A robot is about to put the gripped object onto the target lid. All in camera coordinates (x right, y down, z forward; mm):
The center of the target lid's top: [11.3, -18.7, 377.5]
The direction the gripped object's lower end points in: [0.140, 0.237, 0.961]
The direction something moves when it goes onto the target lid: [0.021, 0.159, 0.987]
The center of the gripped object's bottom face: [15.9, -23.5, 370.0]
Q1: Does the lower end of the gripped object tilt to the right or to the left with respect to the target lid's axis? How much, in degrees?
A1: 6.8° right

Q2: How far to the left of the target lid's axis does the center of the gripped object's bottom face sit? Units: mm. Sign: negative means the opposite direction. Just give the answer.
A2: -4.8

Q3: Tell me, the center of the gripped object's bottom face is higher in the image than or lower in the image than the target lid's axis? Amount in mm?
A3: 3.5 mm higher

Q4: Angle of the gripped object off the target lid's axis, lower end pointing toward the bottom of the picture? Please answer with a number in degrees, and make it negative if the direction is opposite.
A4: 4.6
